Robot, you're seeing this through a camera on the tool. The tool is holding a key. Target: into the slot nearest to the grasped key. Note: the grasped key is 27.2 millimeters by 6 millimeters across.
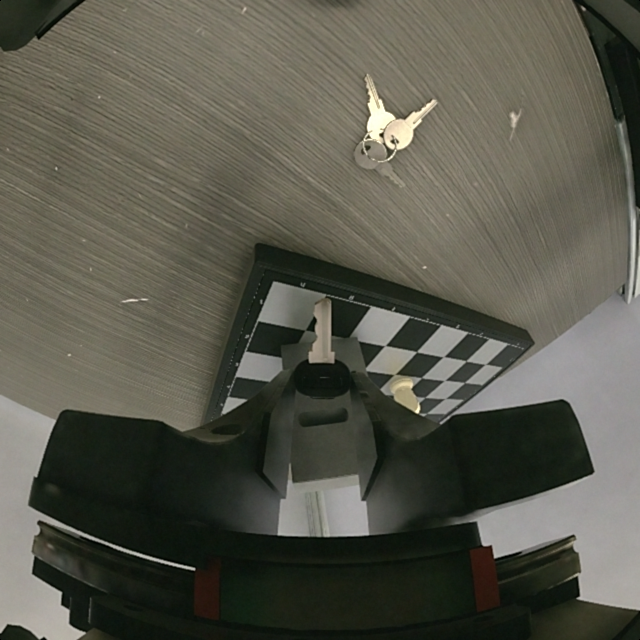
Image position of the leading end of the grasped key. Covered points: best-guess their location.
[322, 395]
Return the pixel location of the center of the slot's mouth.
[323, 417]
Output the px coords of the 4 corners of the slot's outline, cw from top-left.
[297, 412], [346, 406], [349, 421], [299, 427]
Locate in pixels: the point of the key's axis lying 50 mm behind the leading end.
[321, 326]
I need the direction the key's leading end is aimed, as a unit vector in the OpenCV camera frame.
[0.02, 0.71, 0.71]
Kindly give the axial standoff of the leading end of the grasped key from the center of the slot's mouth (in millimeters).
42.9 mm
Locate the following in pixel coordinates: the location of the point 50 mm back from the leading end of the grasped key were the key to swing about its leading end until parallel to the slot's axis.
[321, 329]
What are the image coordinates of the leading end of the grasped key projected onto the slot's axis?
[322, 381]
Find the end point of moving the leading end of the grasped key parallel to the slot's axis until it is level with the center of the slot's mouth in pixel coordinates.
[323, 428]
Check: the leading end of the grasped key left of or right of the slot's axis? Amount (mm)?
Left, 0.3 mm
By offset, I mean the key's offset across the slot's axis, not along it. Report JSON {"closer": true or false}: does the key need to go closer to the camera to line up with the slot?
{"closer": false}
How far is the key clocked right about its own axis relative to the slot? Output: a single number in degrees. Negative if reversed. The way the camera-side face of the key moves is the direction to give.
-10
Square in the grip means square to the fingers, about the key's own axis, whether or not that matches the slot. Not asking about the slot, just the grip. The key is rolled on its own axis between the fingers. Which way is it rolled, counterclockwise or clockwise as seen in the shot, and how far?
Clockwise, 2°
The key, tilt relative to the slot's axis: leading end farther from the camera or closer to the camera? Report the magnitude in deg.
Closer, 2°
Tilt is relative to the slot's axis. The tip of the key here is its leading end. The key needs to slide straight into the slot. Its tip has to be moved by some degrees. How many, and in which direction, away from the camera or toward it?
2 degrees, away from the camera.
